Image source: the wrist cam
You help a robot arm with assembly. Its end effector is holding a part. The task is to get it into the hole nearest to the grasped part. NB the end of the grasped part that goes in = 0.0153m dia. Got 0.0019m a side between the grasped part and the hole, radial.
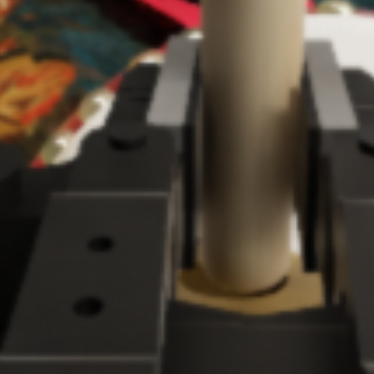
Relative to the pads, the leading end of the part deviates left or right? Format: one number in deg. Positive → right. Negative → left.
0
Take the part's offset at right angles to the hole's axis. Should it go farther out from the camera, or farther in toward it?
Farther out from the camera, 3.6 mm.
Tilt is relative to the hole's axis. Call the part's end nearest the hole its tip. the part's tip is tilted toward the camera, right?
no
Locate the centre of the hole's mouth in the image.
(233, 277)
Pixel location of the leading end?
(245, 264)
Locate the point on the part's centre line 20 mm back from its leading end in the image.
(248, 163)
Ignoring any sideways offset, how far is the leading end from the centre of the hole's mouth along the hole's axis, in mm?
3.5 mm
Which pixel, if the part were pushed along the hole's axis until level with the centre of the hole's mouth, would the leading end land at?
(244, 285)
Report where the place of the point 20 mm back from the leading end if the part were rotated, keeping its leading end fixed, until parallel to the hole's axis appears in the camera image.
(246, 146)
